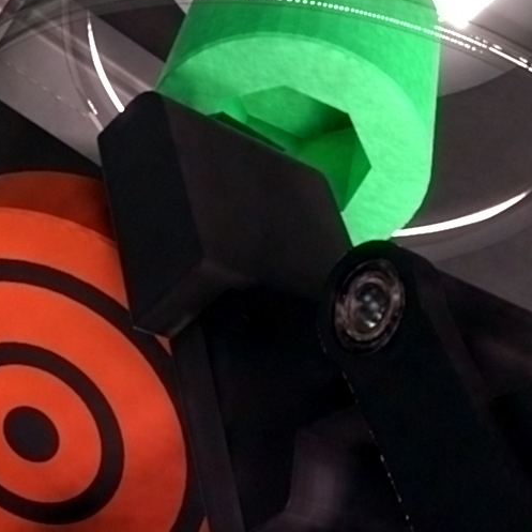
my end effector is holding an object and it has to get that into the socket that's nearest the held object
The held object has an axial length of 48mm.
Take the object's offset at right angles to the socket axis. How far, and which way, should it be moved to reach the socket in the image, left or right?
6.3 mm right
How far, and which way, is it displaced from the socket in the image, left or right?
6.3 mm left
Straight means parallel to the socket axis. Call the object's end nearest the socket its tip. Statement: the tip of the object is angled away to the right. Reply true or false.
true
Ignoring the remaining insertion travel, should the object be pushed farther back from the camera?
Yes.
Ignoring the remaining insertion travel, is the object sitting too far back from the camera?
No.
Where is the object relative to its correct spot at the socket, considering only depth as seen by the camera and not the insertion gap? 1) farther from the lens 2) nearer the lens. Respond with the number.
2
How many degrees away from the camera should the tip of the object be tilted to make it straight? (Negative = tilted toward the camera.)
-15°
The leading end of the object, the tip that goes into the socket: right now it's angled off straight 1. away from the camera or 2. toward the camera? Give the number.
1
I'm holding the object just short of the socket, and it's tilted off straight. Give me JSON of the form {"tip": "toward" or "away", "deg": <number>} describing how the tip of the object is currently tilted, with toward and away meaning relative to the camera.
{"tip": "away", "deg": 15}
